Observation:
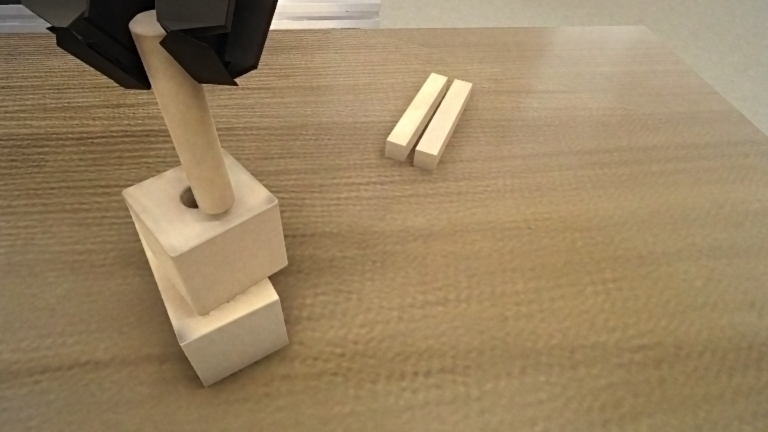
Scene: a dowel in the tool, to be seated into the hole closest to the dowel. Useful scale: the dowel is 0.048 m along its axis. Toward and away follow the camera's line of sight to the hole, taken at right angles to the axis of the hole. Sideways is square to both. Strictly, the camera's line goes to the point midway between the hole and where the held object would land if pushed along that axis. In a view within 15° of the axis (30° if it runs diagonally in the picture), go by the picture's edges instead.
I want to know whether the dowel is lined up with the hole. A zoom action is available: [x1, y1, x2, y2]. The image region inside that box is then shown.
[130, 70, 330, 270]
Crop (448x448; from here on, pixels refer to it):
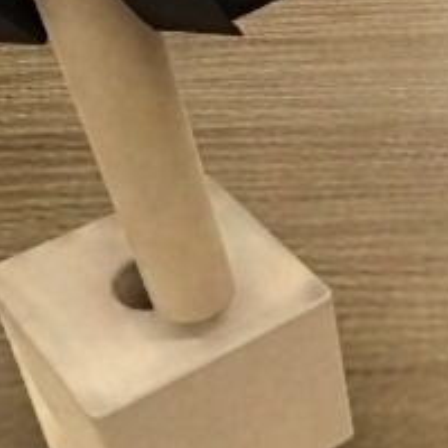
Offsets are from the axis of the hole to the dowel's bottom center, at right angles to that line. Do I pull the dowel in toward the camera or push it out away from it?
Push it out away from the camera, 6.8 mm.
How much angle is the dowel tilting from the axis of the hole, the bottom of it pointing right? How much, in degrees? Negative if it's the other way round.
1
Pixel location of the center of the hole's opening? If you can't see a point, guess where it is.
(154, 278)
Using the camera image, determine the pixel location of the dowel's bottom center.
(195, 295)
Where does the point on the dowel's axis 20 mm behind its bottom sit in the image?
(149, 159)
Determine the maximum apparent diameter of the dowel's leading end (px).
85
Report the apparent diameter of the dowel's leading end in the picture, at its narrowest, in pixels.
57
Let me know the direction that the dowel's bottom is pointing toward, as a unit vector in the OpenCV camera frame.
[-0.05, 0.66, 0.75]
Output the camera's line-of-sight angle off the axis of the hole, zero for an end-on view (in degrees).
47
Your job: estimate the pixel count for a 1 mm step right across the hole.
9.0
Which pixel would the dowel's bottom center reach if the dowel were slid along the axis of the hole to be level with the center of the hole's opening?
(199, 308)
